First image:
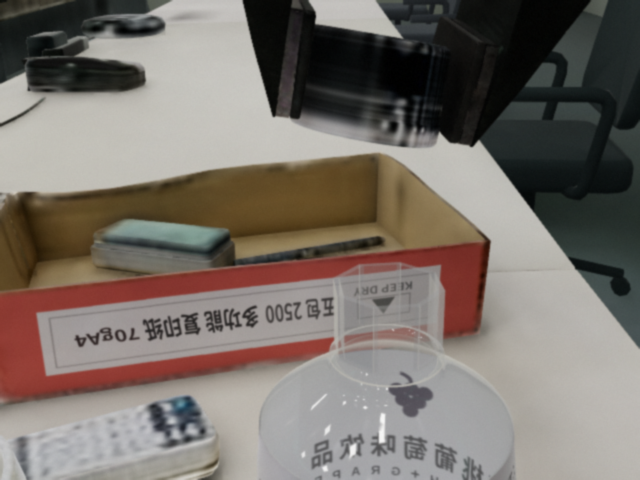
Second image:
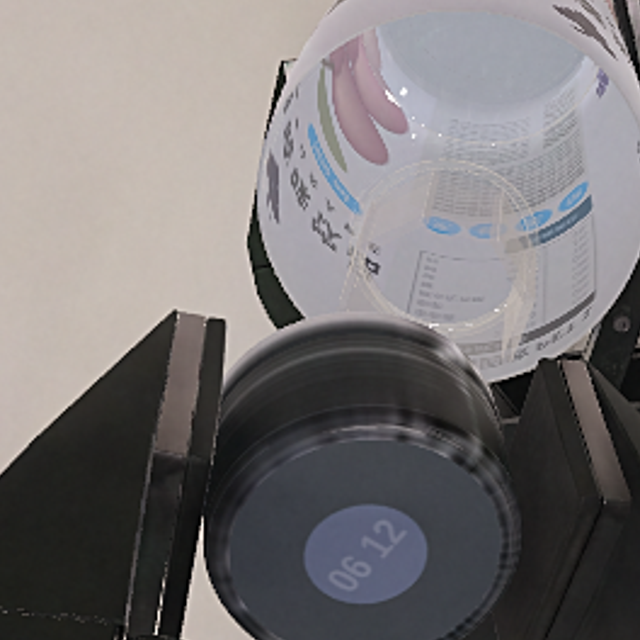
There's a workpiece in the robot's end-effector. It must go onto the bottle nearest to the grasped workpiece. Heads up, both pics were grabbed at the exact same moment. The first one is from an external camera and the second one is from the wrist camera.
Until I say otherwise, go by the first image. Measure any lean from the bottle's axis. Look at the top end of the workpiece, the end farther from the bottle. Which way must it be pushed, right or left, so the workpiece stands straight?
Left
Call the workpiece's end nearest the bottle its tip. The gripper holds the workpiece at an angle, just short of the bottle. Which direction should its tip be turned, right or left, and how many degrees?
Right, 10.3 degrees
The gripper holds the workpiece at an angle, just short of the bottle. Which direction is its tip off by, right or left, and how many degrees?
Left, 10.3 degrees
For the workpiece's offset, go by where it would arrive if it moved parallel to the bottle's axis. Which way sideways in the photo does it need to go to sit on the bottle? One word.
right
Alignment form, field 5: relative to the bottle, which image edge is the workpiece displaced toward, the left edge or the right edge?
Left edge
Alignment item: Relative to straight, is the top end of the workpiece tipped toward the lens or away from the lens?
The top end is tipped 7.8° away from the lens.
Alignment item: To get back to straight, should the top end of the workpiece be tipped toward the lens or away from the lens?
The top end should be tipped 7.8° toward the lens.
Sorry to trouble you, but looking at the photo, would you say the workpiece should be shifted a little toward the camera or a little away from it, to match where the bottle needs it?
away
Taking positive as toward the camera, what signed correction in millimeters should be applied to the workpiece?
-0.8 mm
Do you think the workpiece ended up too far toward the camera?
Yes
